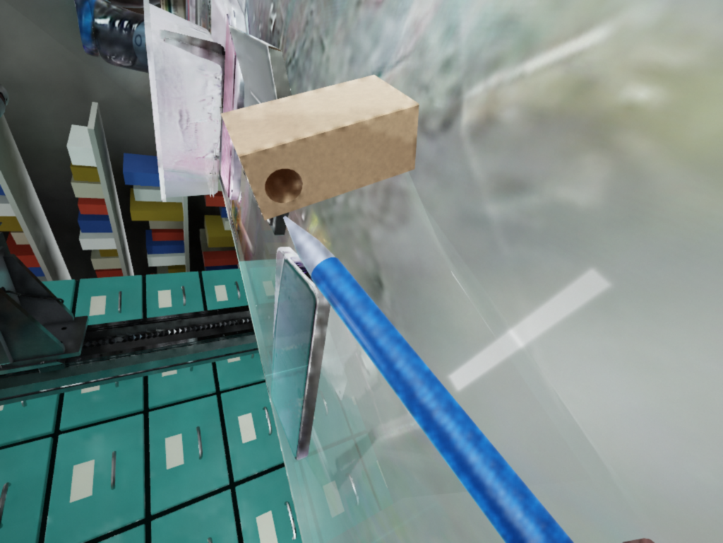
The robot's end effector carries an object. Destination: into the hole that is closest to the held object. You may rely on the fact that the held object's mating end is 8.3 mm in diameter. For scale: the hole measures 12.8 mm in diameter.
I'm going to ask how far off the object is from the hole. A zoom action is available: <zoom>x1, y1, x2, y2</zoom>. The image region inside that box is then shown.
<zoom>190, 150, 370, 330</zoom>
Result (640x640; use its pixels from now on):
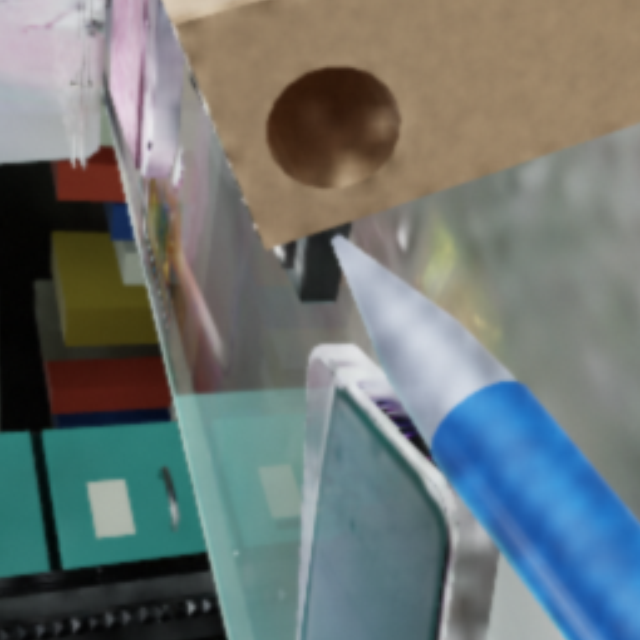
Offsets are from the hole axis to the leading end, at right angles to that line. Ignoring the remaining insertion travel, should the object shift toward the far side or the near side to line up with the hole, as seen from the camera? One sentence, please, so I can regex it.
It should shift toward the far side.
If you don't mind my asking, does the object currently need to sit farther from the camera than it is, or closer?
farther
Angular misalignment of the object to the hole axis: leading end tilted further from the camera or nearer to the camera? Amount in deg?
nearer, 8°
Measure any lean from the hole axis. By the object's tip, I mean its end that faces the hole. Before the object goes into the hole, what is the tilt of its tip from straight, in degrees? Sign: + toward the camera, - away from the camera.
+8°
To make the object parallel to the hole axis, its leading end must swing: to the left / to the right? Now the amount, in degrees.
right, 9°
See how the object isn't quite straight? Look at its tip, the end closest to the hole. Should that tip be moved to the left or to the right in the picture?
Right
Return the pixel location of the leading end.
(337, 240)
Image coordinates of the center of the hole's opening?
(335, 129)
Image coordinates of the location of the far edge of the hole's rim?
(360, 181)
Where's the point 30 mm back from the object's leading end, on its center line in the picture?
(545, 506)
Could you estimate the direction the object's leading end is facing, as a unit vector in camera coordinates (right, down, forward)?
[-0.58, -0.67, 0.46]
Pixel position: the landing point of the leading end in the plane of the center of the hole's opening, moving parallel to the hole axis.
(272, 106)
